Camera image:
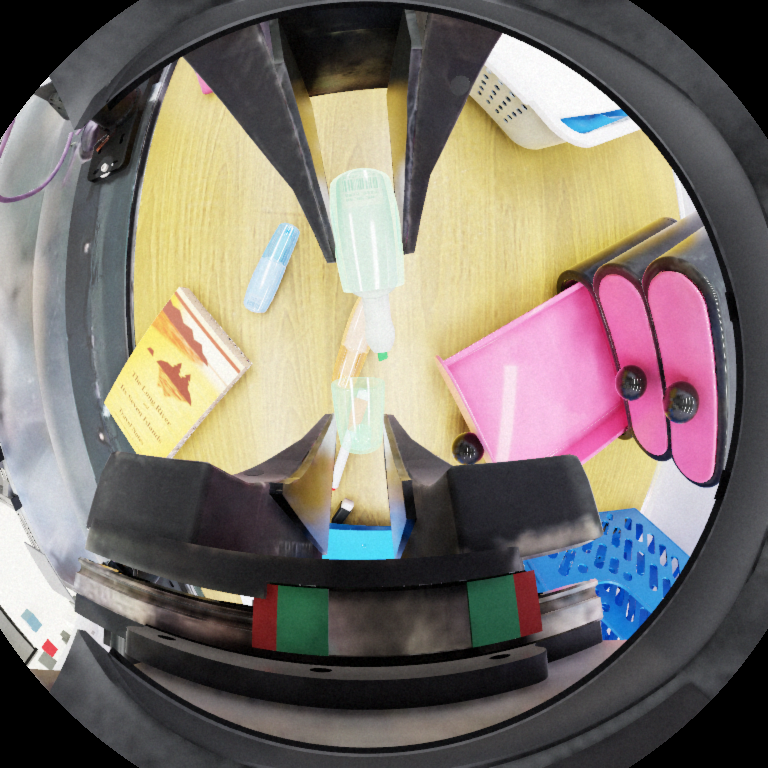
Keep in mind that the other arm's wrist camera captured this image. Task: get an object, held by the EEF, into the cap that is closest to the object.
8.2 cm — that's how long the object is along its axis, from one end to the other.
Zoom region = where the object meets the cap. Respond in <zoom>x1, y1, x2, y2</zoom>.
<zoom>310, 250, 480, 420</zoom>
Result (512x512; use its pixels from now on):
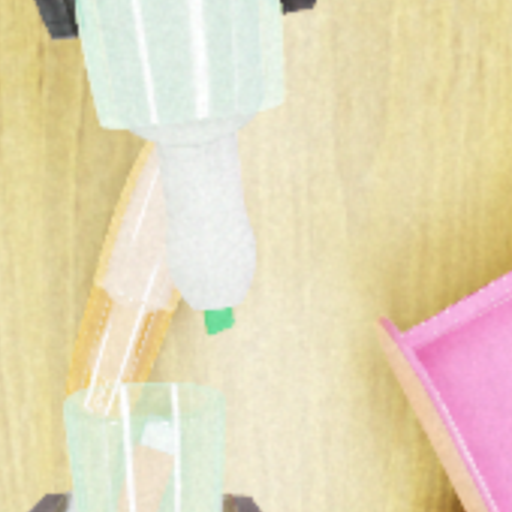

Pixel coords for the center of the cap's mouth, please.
(144, 401)

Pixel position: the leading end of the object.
(220, 334)

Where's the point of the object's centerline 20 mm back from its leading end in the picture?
(204, 205)

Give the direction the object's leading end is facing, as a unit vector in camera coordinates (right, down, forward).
[0.11, 0.87, 0.47]

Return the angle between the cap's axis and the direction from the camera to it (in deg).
66

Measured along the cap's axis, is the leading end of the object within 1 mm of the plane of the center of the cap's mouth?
No

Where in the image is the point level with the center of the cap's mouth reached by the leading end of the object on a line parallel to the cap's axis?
(221, 400)

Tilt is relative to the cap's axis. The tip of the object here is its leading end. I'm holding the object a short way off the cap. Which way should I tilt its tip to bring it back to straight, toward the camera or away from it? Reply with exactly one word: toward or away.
toward

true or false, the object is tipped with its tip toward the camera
false
